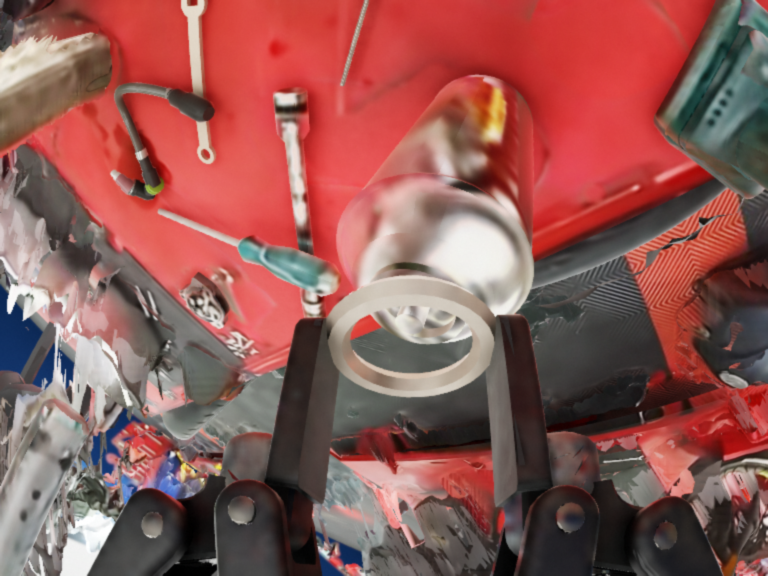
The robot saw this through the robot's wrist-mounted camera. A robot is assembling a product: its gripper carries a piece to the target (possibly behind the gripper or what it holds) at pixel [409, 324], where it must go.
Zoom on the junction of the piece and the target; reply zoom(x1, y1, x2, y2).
zoom(280, 130, 570, 420)
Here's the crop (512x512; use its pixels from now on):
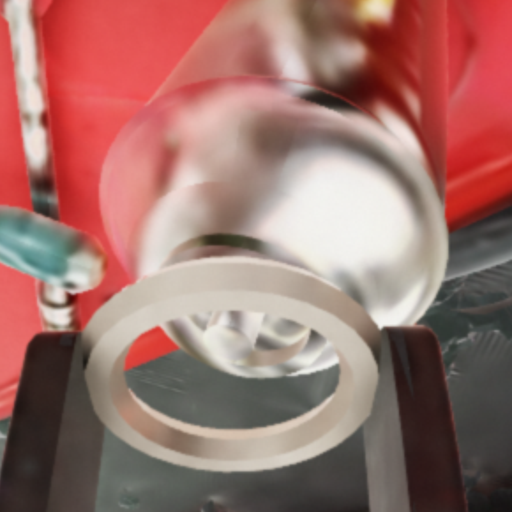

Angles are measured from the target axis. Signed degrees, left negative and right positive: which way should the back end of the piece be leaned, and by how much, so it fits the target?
-14.6°

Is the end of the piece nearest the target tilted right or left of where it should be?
left

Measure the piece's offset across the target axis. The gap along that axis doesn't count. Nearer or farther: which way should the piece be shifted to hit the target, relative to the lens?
Farther

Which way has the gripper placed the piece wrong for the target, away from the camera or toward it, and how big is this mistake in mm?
Toward the camera, 10.3 mm.

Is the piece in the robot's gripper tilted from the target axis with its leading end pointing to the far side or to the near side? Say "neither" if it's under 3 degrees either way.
far side
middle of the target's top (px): (227, 342)
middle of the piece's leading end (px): (232, 363)
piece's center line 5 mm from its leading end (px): (231, 392)
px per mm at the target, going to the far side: 4.1
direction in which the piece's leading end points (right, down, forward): [0.06, -0.68, 0.73]
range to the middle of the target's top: 10.8 cm
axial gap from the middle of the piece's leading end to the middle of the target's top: 11.5 mm
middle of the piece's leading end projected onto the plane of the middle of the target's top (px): (253, 304)
